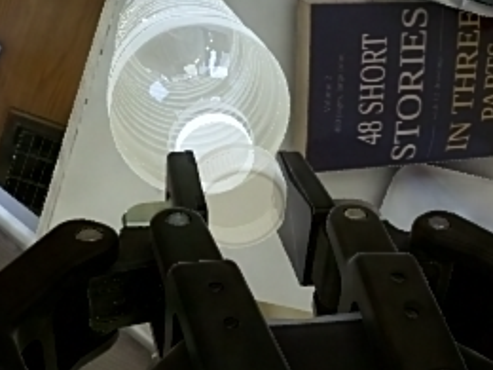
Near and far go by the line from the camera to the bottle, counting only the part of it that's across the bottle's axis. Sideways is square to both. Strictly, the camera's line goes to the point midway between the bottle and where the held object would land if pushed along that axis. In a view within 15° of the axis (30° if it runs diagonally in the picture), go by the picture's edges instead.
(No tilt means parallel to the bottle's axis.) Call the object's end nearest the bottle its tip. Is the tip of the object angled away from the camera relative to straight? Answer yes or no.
no
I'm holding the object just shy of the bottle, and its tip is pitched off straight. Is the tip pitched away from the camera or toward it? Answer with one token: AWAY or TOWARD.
TOWARD
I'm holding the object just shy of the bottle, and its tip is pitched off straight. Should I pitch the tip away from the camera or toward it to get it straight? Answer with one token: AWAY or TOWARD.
AWAY
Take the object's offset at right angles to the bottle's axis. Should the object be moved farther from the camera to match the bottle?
No
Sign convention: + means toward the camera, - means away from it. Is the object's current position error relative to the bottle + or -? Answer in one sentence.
The error is -.
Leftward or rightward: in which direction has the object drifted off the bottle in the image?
Rightward
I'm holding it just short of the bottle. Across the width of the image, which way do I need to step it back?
To the left.
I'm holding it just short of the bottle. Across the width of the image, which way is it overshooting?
To the right.
